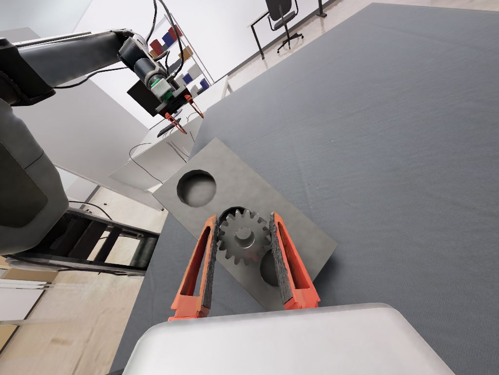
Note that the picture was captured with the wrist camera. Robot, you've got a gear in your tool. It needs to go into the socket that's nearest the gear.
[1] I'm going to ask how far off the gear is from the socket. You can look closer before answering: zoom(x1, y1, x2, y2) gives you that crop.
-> zoom(180, 200, 280, 300)
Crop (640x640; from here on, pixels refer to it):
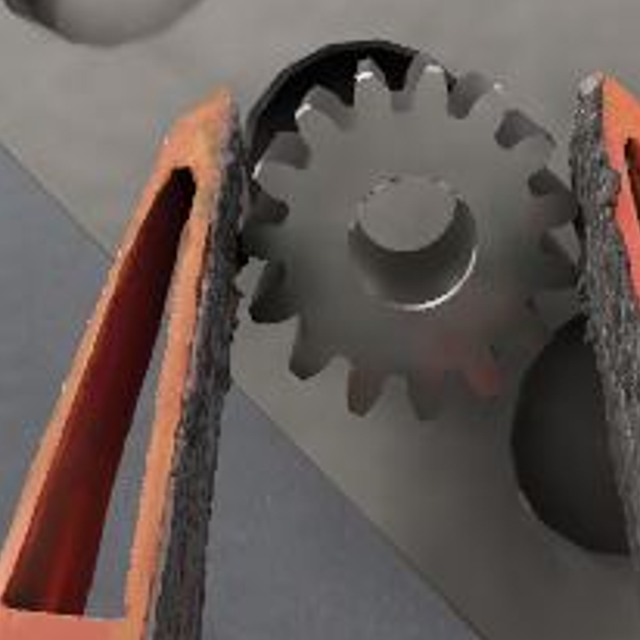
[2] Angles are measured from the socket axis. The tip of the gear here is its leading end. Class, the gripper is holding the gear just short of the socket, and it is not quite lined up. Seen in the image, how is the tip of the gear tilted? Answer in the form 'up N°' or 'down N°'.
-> up 9°
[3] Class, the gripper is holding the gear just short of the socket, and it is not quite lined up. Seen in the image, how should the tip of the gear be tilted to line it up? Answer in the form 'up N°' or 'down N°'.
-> down 9°
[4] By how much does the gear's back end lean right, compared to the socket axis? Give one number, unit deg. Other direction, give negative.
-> +1
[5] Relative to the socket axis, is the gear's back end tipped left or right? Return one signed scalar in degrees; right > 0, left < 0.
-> +1
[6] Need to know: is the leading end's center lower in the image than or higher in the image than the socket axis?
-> Lower
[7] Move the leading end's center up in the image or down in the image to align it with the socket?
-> Up
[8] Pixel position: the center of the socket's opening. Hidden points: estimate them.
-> [364, 170]
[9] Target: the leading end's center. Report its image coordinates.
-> [405, 197]
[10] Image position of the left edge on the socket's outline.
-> [233, 170]
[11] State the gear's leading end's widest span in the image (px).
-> 292
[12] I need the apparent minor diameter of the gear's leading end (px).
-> 280
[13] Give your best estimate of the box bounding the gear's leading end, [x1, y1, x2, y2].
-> [263, 53, 544, 343]
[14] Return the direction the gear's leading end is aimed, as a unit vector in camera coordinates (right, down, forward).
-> [-0.08, 0.08, 0.99]
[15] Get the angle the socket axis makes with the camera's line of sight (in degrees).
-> 2
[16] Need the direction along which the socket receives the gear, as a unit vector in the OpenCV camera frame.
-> [-0.06, 0.23, 0.97]
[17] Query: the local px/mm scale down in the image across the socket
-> 5.7
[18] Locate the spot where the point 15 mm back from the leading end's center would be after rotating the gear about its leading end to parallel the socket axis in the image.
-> [407, 204]
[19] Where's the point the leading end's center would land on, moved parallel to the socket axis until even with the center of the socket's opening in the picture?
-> [400, 188]
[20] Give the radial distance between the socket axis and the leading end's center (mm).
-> 7
